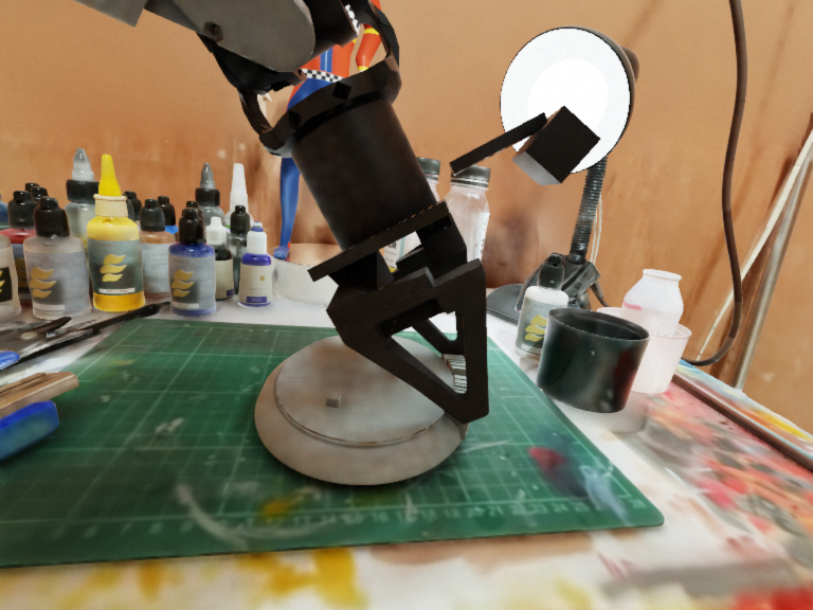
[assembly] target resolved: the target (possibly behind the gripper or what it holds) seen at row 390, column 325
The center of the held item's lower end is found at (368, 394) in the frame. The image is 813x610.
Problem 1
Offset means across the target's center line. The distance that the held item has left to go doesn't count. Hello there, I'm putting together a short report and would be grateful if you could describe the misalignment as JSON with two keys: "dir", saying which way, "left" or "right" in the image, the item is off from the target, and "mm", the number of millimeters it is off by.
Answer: {"dir": "right", "mm": 26}
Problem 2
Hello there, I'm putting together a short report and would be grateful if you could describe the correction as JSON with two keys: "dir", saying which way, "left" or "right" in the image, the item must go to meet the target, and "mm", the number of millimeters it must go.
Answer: {"dir": "left", "mm": 26}
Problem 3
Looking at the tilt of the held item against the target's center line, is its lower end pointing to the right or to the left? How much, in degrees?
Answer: 0°
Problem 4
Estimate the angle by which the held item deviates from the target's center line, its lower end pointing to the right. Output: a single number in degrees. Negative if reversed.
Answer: 0
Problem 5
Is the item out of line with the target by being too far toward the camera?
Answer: Yes
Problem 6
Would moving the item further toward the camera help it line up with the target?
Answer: No
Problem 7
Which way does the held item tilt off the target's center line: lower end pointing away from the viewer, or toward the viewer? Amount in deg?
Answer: Toward, 1°
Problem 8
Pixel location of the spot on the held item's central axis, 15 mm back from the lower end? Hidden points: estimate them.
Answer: (370, 371)
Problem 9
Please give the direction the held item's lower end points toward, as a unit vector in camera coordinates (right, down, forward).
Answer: [-0.12, 0.95, 0.27]
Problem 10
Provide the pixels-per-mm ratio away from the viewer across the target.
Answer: 0.8
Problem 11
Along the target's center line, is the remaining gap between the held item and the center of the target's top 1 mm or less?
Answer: No
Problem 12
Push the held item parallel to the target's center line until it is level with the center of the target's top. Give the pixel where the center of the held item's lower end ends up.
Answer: (367, 400)
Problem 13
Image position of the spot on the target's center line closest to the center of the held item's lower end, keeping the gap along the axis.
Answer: (325, 384)
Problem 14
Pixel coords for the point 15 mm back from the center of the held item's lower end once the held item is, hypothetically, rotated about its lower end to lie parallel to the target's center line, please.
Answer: (370, 371)
